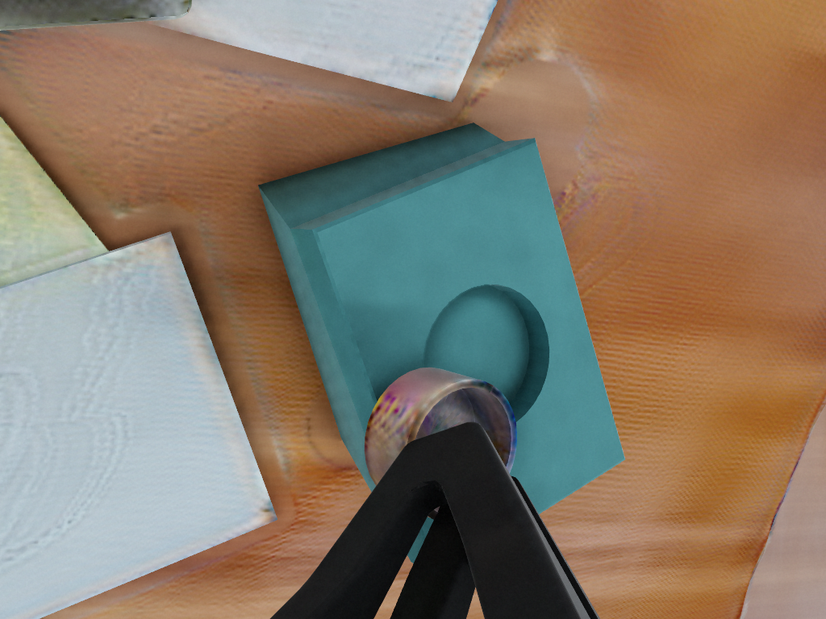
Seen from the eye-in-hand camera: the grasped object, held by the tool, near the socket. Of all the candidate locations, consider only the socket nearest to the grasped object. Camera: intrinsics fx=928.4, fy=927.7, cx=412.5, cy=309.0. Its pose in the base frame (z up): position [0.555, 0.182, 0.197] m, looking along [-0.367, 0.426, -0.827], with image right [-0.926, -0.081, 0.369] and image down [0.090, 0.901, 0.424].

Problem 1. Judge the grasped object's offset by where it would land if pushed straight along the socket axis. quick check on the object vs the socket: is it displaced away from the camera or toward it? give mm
toward the camera, 16 mm
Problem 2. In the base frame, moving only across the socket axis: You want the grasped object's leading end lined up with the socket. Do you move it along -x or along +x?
-x
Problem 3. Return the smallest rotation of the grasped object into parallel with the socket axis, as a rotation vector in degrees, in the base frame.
[3, 7, 3]
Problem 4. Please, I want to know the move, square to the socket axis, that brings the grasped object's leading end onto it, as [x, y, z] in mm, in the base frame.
[-21.7, -9.3, -6.1]
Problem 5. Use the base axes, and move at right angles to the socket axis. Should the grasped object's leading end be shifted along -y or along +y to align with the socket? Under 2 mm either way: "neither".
-y
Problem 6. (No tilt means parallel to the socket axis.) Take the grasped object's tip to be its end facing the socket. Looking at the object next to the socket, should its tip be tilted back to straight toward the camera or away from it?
Its tip should be tilted back away from the camera.
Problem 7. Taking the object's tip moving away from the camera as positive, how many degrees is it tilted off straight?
-8°
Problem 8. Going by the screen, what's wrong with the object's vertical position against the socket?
It's low
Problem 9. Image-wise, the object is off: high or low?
Low
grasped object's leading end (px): [421, 435]
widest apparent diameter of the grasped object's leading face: 139 px
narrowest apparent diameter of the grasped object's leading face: 105 px
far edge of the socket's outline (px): [545, 380]
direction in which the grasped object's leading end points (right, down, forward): [-0.60, -0.13, 0.79]
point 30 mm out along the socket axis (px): [579, 382]
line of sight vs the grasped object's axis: 40°
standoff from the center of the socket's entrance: 9 mm
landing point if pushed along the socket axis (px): [399, 426]
